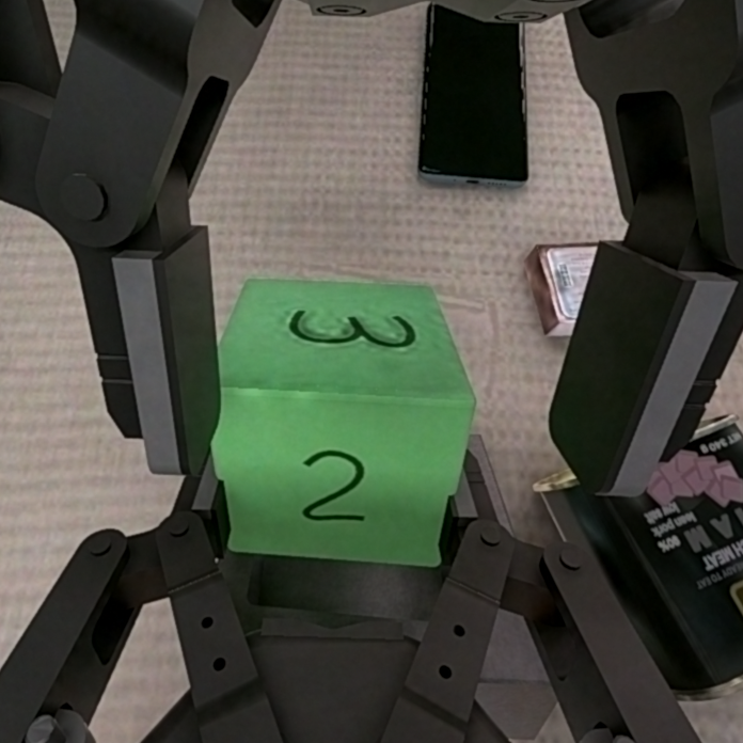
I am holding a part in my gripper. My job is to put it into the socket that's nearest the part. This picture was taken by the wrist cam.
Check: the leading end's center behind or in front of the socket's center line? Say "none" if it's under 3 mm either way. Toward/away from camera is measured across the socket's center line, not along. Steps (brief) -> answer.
Leading end at (333,480), socket at (353,520)
Gap along the axis ≈ 15.7 mm
Pushed straight in, it lands at (333,506)
Its miss has a component of 13.0 px away from the viewer
Scale that way ≈ 2.02 px/mm
Offset = 13.0 / 2.02 = 6.4 mm
Answer: behind
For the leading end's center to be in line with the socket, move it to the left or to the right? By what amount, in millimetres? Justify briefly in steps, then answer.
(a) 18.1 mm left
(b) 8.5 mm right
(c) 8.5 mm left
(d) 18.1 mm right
Leading end at (333,480), socket at (353,520)
Gap along the axis ≈ 15.7 mm
Pushed straight in, it lands at (333,506)
Its miss has a component of 21.2 px to the left
Scale that way ≈ 2.48 px/mm
Offset = 21.2 / 2.48 = 8.5 mm
Answer: b
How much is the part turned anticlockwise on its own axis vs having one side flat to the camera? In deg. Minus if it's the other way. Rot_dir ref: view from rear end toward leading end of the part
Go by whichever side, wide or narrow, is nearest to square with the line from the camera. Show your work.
Across its leading end, its midline runs from (243,477) to (424,482)
Square to the camera, that would run from (243,477) to (424,482)
So it's rolled about 0°
Answer: 0
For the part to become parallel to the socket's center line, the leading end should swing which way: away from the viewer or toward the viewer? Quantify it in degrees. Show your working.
Leading end at (333,480)
50 mm back along its center line: (336,374)
If it were straight, that would be at (335,375)
The difference has a component of 1.1 px away from the viewer
At about 1.72 px/mm, that's 1.1 / 1.72 = 0.6 mm
Its rear end leans asin(0.6 / 50) = 1° that way, so its leading end points toward the viewer
Answer: 1° away
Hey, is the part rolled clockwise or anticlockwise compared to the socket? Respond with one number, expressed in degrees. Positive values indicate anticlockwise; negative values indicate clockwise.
+1
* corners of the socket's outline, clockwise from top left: (273,449), (433,453), (468,623), (243,614)
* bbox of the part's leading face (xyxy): [224, 417, 440, 568]
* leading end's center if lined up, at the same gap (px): (355,494)
